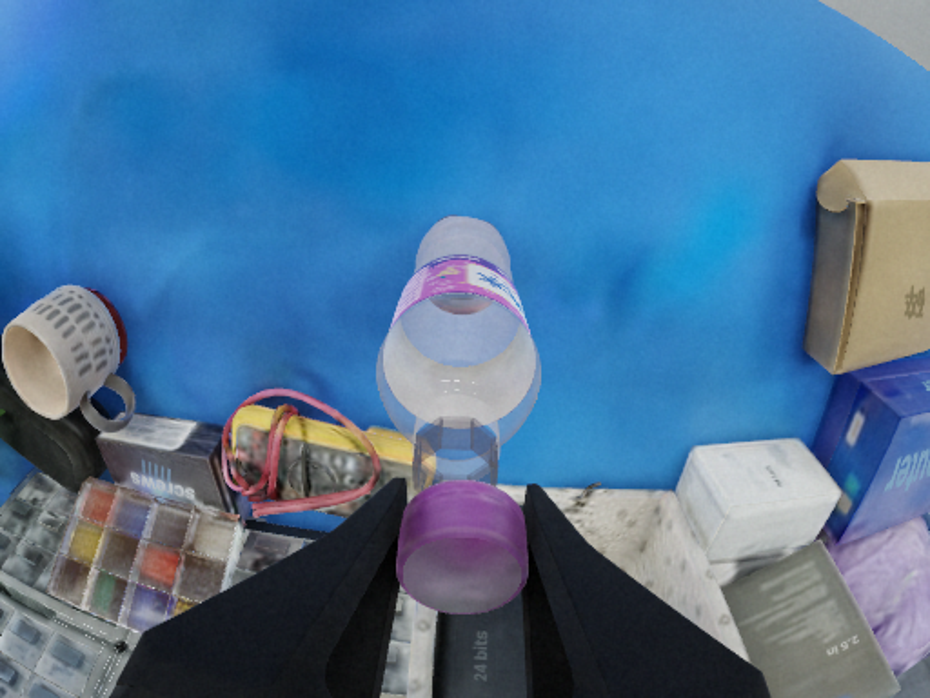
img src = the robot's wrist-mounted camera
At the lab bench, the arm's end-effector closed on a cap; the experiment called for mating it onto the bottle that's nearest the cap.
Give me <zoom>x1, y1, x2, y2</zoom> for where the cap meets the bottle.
<zoom>370, 410, 590, 630</zoom>
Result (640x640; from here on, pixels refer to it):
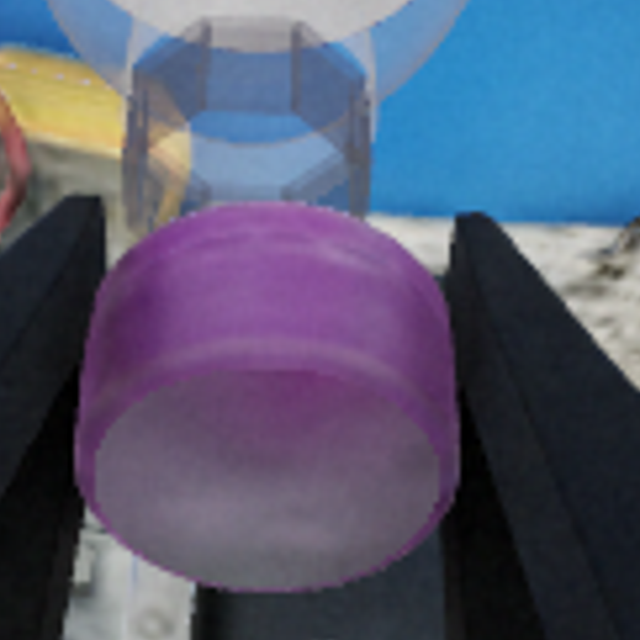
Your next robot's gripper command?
Tilt the cap's tail end 5.7° away from the camera, pivoting on its leading end. Shift the cap 2 mm left. Then guide it straight on.
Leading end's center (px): (269, 338)
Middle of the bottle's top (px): (246, 196)
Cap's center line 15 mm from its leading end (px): (266, 469)
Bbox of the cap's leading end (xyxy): [92, 198, 449, 456]
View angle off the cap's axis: 42.8°
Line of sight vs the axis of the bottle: 42.6°
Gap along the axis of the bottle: 18 mm
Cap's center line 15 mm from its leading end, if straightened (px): (268, 481)
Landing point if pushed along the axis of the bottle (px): (271, 199)
